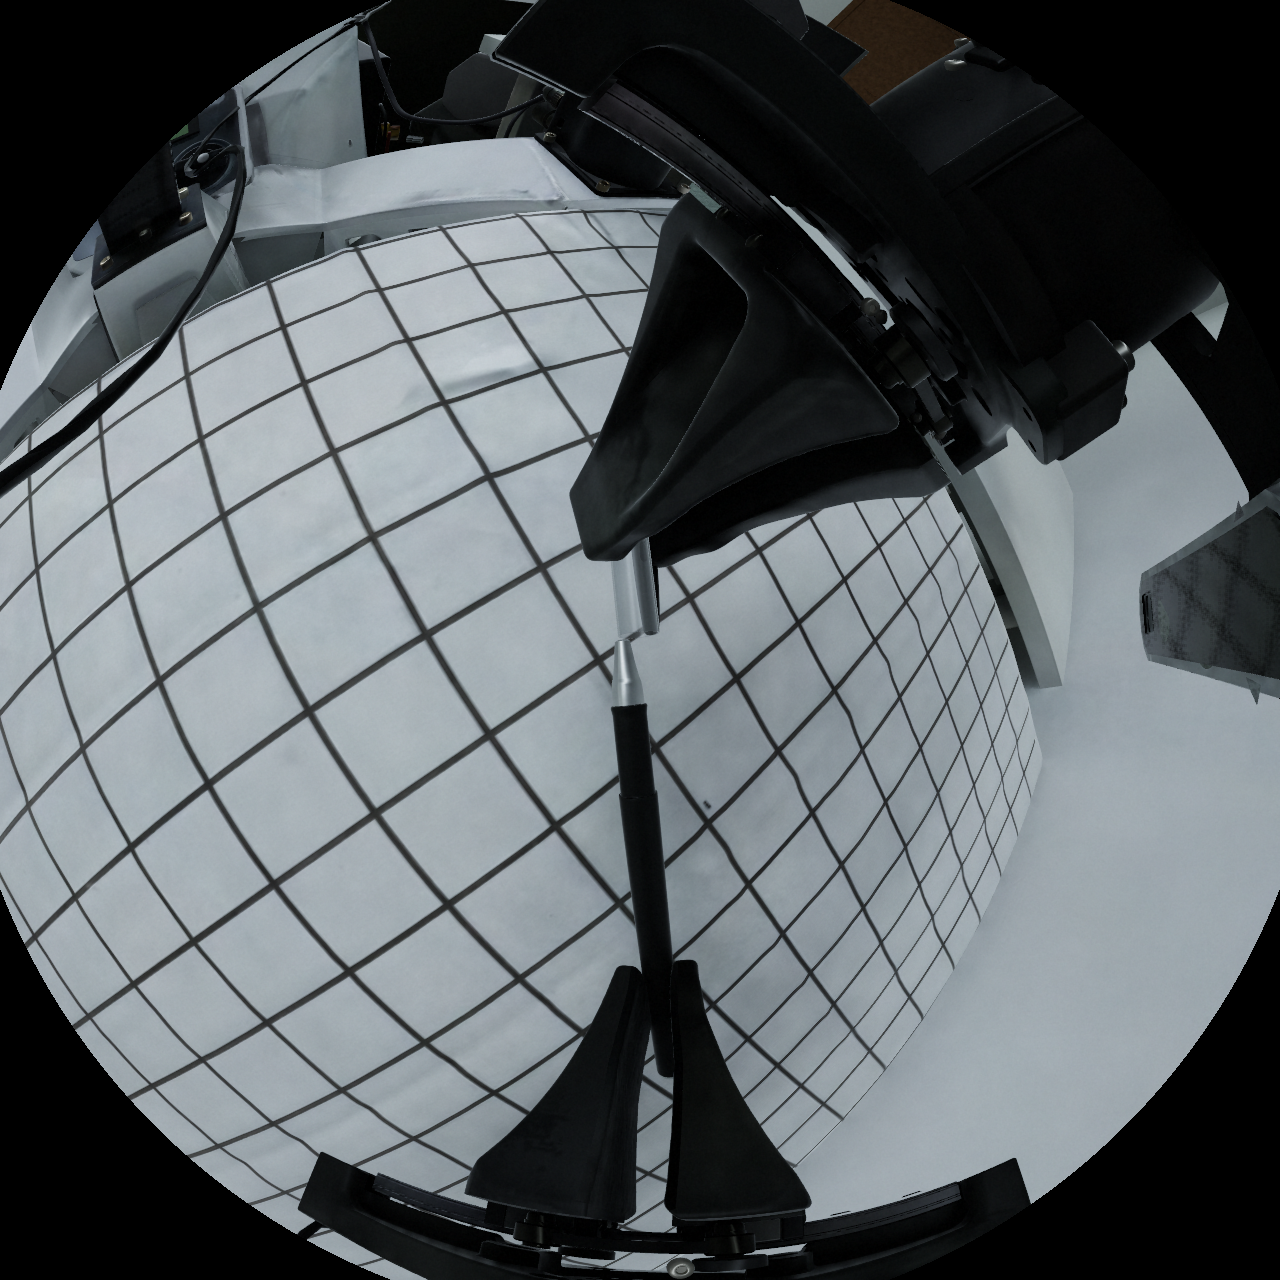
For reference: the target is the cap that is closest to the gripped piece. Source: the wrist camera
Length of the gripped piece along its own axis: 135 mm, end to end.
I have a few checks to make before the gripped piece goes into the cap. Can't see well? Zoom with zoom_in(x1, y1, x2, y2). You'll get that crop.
zoom_in(510, 580, 690, 760)
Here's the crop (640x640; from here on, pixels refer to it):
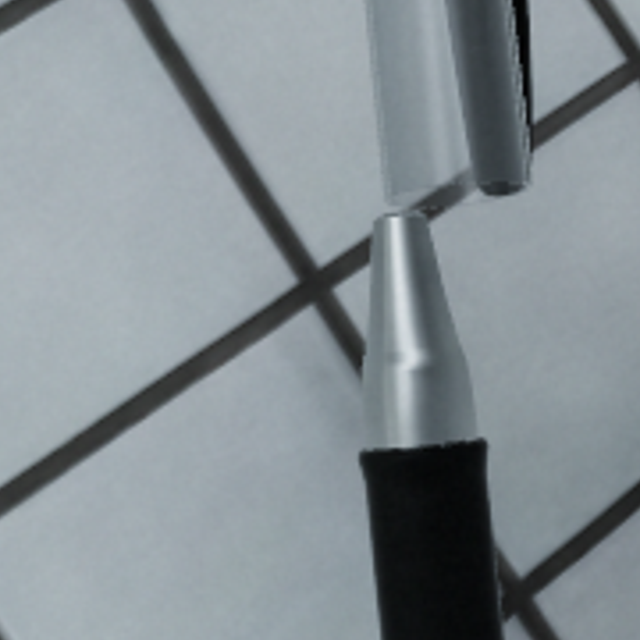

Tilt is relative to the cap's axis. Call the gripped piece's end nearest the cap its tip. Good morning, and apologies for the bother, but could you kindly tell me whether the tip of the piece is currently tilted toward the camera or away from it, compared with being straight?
Toward
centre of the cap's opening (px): (458,194)
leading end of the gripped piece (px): (399,213)
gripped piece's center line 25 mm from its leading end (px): (437,588)
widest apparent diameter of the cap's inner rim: 139 px
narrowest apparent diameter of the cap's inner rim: 20 px
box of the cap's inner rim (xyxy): [389, 181, 528, 207]
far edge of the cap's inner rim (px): (458,204)
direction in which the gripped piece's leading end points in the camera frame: [-0.10, -0.99, 0.06]
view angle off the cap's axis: 82 deg
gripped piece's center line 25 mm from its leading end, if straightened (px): (440,592)
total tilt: 4 deg
